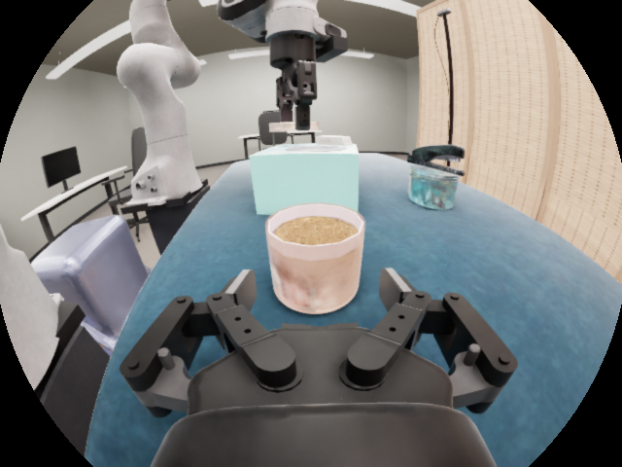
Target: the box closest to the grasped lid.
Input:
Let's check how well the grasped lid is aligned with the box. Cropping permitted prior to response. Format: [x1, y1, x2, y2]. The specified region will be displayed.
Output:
[140, 30, 420, 310]
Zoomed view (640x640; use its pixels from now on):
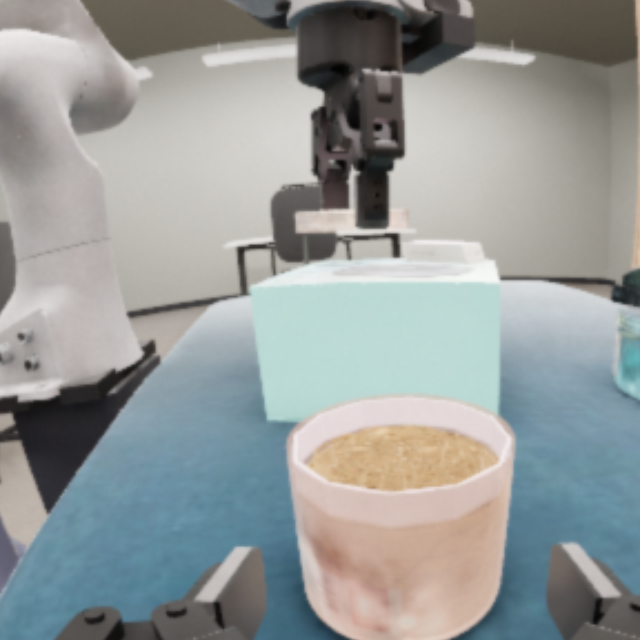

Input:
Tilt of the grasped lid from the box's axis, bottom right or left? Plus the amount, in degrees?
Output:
left, 2 degrees

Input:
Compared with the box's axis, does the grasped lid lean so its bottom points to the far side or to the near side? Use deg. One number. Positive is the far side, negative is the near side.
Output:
0
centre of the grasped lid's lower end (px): (352, 229)
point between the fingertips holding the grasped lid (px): (352, 233)
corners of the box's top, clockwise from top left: (248, 285), (321, 260), (493, 258), (500, 281)
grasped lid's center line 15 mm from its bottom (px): (352, 210)
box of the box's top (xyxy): [248, 258, 500, 285]
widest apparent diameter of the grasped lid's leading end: 113 px
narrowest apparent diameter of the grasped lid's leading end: 3 px
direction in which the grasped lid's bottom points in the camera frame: [0.01, 0.88, 0.47]
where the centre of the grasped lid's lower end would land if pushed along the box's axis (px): (354, 269)
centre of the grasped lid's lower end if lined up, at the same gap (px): (388, 227)
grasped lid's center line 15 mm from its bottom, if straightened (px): (351, 210)
